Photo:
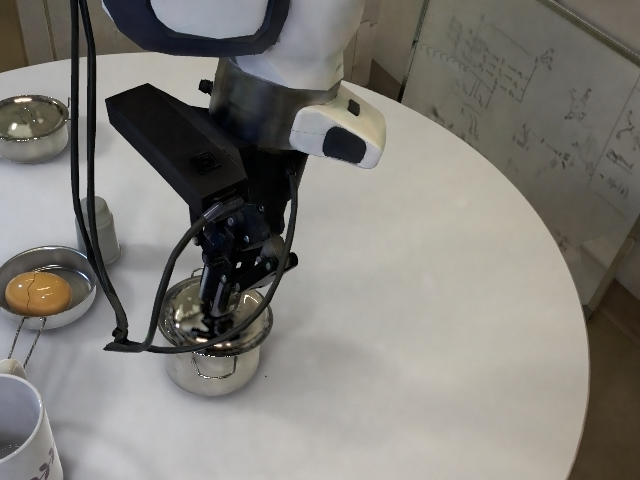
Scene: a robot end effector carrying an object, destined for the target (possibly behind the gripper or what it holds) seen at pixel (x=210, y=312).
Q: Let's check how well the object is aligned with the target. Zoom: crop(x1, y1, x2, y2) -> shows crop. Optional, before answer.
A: crop(100, 230, 310, 440)
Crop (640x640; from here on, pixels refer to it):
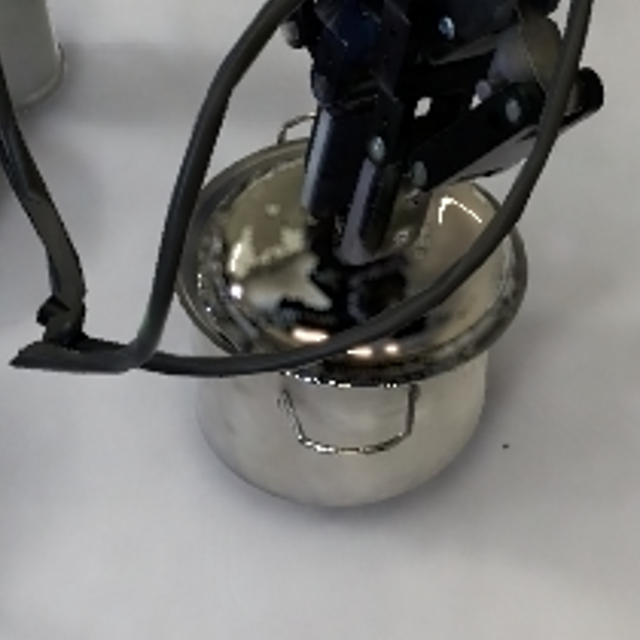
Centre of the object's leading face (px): (363, 262)
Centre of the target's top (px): (337, 250)
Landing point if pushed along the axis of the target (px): (363, 273)
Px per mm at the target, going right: 3.4
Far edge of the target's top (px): (336, 133)
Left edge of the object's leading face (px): (195, 262)
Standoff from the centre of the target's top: 4.7 mm

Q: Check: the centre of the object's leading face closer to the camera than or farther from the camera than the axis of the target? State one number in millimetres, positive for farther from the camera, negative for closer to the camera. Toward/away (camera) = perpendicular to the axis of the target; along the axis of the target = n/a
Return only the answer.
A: -9.3

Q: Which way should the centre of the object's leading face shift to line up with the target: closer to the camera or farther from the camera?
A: Farther

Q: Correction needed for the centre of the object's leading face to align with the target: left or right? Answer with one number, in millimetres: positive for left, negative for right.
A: 7.5

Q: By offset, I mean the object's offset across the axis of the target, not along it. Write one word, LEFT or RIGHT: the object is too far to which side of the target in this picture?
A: RIGHT

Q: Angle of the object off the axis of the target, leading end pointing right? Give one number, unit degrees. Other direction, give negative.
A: -3

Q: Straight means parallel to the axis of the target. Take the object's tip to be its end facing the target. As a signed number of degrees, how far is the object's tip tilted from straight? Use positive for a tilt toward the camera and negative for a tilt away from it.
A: +2°

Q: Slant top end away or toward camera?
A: toward
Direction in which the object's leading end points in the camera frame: [-0.13, 0.76, 0.64]
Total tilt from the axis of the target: 3°
